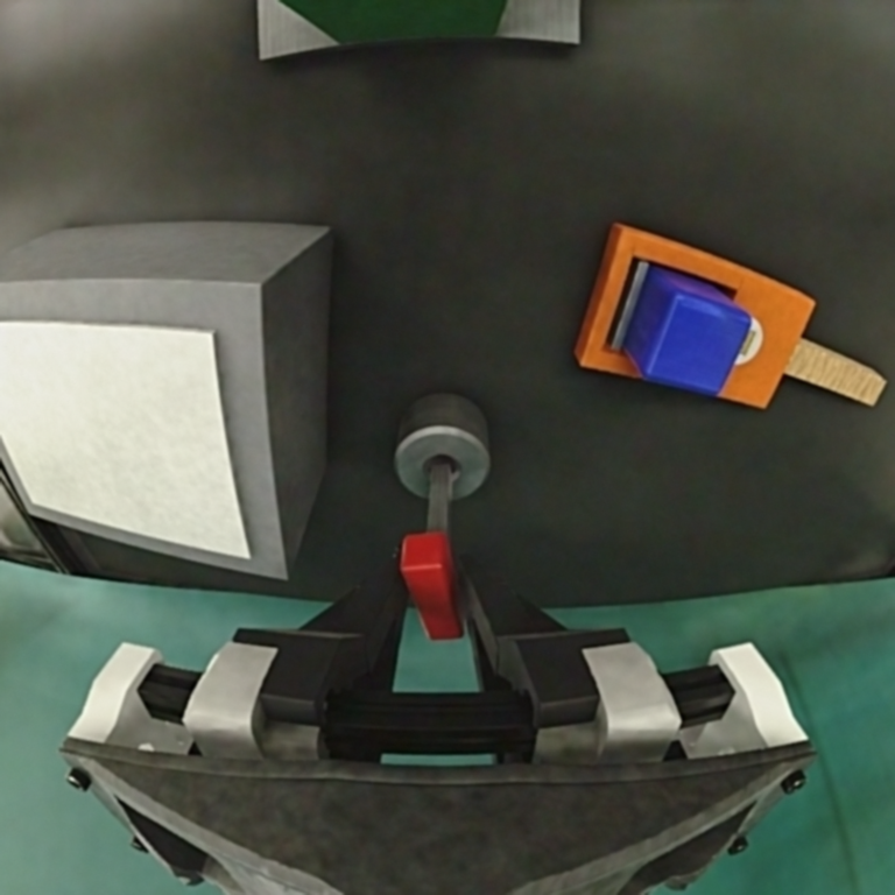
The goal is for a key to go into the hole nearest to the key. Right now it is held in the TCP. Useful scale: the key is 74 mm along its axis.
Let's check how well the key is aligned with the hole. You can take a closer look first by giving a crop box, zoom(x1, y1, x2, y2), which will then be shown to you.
zoom(380, 420, 500, 540)
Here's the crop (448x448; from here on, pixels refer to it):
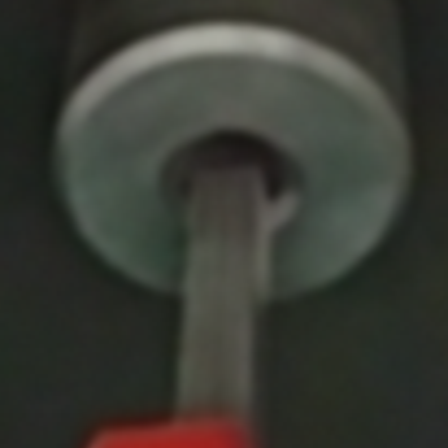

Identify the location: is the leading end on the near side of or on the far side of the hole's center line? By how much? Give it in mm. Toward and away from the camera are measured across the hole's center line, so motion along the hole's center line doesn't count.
0 mm

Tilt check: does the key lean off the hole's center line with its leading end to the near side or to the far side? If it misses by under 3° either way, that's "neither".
neither
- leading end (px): [232, 191]
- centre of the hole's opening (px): [231, 184]
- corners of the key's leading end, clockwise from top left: [193, 169], [259, 161], [270, 212], [206, 219]
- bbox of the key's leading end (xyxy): [193, 161, 270, 219]
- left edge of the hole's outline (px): [163, 181]
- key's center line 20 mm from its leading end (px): [226, 304]
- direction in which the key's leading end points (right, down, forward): [0.02, -0.60, 0.80]
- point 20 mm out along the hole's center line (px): [225, 299]
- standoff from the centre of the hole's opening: 1 mm
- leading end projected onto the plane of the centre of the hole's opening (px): [232, 185]
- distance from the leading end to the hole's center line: 0 mm
